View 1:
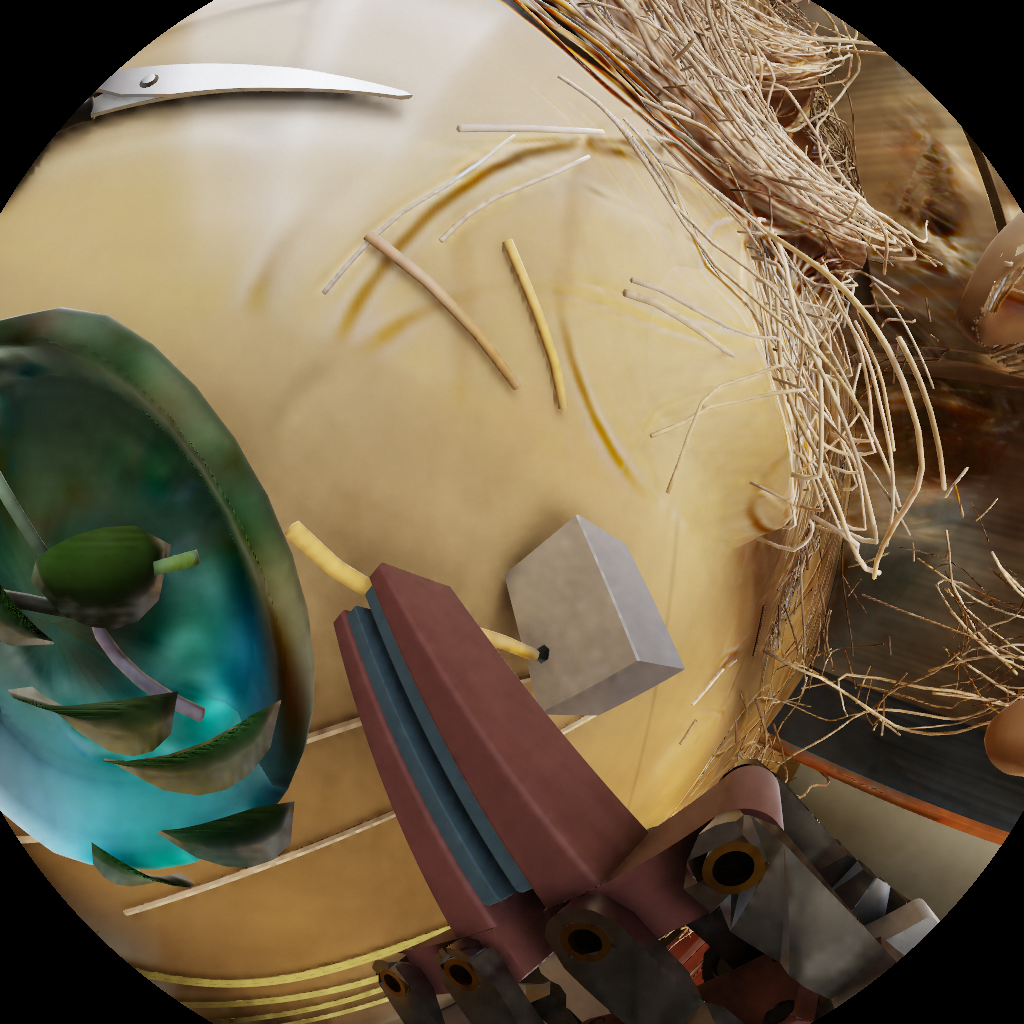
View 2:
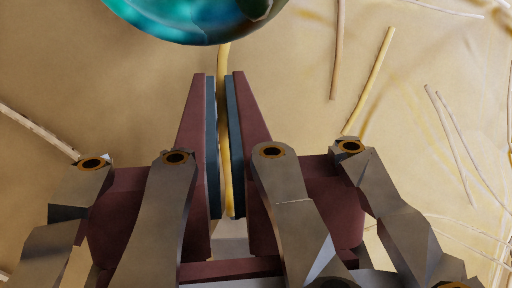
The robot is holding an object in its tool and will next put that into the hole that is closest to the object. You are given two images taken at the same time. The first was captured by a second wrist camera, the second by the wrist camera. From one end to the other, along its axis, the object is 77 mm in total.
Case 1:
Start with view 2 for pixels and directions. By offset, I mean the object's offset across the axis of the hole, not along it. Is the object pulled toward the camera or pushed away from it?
pushed
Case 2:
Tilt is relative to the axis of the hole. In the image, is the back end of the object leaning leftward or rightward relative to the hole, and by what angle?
Rightward, 7.9°
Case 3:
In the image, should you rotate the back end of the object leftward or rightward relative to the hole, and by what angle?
Leftward, 7.9°
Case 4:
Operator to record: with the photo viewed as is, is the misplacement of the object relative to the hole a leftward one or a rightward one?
Leftward
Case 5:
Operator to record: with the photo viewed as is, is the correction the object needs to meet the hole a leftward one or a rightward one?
Rightward
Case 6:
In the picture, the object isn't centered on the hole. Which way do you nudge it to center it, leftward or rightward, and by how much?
Rightward, 2.3 mm
